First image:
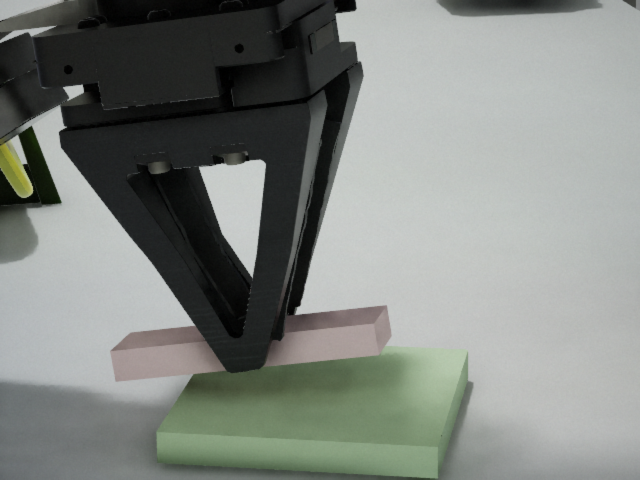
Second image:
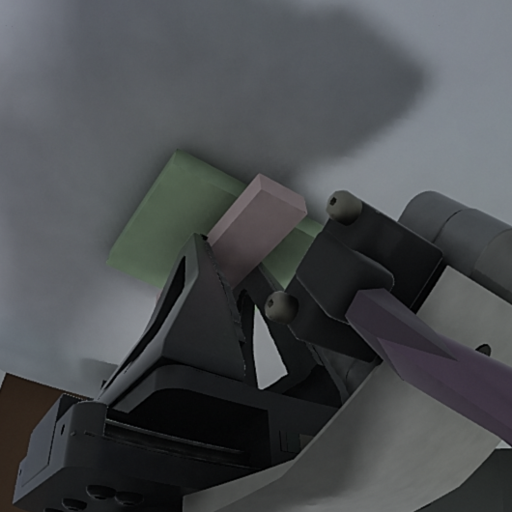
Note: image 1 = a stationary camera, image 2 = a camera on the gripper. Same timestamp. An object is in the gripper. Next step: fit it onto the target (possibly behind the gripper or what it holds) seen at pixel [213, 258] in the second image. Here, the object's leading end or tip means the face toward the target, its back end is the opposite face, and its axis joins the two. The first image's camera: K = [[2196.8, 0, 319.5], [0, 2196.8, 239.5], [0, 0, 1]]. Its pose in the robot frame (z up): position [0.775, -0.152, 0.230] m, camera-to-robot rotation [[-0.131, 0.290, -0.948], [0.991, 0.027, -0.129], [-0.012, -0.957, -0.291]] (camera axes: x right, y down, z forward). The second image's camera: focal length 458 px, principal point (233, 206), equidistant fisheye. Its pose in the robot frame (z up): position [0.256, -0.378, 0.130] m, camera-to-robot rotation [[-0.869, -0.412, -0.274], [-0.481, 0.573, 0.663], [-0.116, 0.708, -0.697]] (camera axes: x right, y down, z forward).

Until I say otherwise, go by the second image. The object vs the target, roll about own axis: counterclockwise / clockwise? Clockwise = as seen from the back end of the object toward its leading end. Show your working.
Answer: Across its leading end, its midline runs from (201, 242) to (243, 260)
Matched to the target, that would run from (200, 242) to (244, 260)
So it's rolled about 2° clockwise
So: clockwise
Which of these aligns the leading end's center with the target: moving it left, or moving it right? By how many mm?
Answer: left, 3.4 mm
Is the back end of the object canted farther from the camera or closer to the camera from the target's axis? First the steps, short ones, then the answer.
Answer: Leading end at (222, 251)
10 mm back along its center line: (223, 270)
If it were straight, that would be at (219, 272)
The difference has a component of 1.9 px closer to the camera
At about 1.57 px/mm, that's 1.9 / 1.57 = 1.2 mm
Its back end leans asin(1.2 / 10) = 7° that way, so its leading end points farther from the camera
So: closer
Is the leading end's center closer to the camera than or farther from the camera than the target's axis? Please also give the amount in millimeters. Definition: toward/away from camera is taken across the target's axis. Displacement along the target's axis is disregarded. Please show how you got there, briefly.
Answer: The second image: leading end at (222, 251), target at (213, 258)
The first image: leading end at (253, 358), target at (319, 388)
Let g be the gap along the axis, d the offset away from the second image's camera, and s the offset to the right in the second image
s ≈ 3.4 mm
In the second image it looks -3.4 mm out along the axis: 0.8 g + 0.61 d - 0.01 s = -3.4
In the first image it looks -18.3 mm across the axis (right is positive): 0.97 d - 0.23 s = -18.3
Solving: g = 9.6 mm, d = -18.1 mm
So: closer, 18.1 mm
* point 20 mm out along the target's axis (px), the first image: (318, 321)
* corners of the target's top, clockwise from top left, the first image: (215, 337), (469, 349), (439, 447), (154, 432)
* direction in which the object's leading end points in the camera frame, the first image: [0.16, 0.97, 0.20]
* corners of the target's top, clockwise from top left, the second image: (171, 162), (340, 250), (241, 323), (104, 264)
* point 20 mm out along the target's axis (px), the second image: (205, 297)
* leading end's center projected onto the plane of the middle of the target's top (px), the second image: (225, 233)
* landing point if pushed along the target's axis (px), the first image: (254, 390)
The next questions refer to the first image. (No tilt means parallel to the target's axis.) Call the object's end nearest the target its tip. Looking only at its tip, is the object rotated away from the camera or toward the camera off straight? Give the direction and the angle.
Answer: Toward the camera, 6°
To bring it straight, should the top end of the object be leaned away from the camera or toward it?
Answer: Lean it 6 degrees toward the camera.
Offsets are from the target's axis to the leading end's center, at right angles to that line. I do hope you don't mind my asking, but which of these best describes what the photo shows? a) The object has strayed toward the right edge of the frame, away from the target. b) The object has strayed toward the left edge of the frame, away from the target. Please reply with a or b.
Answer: b
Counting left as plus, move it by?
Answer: -18.3 mm
